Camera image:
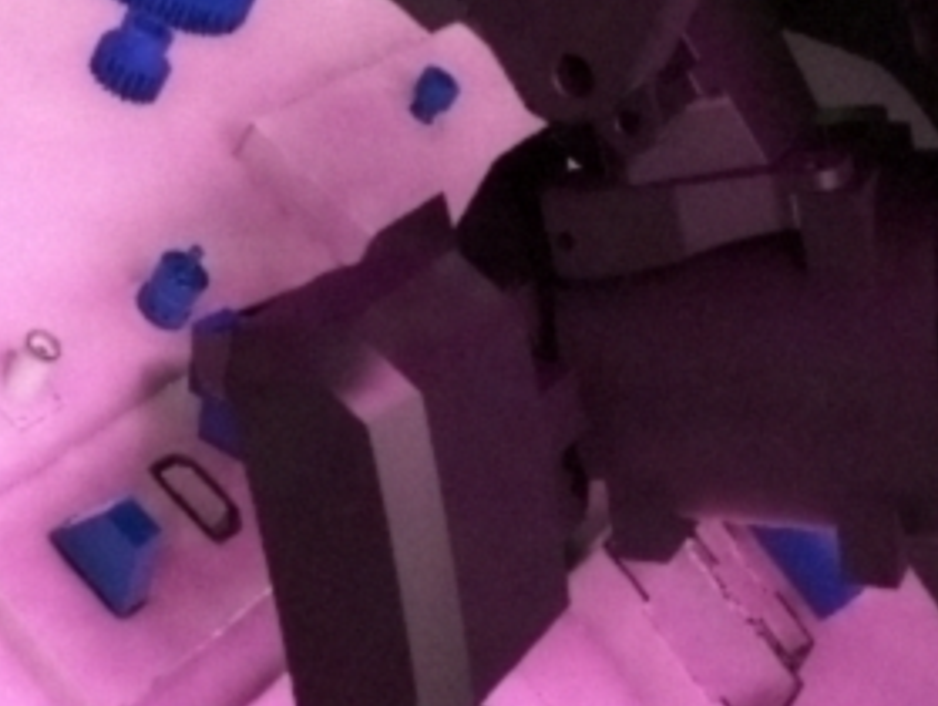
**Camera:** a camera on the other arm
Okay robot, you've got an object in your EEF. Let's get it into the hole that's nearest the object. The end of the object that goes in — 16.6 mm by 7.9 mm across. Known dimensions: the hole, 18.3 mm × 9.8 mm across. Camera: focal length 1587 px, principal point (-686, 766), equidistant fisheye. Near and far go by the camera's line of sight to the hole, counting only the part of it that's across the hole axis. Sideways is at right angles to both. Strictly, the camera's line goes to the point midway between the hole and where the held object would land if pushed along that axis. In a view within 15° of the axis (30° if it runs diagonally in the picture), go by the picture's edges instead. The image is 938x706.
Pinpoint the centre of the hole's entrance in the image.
(199, 495)

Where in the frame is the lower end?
(238, 448)

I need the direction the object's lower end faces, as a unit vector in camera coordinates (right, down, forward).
[0.23, 0.73, 0.64]

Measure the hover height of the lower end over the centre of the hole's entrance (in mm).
19

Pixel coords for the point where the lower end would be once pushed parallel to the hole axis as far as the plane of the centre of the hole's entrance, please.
(199, 498)

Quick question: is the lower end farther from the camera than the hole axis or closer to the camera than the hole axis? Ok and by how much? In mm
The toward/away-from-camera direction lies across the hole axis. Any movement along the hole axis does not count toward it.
1 mm closer

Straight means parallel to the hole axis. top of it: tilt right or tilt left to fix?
right

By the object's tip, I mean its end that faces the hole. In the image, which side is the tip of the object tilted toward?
Right

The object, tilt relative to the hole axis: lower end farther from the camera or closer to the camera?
closer

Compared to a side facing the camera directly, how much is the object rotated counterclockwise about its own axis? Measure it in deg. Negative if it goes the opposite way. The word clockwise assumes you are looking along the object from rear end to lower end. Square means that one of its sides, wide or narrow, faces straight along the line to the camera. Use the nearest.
-35
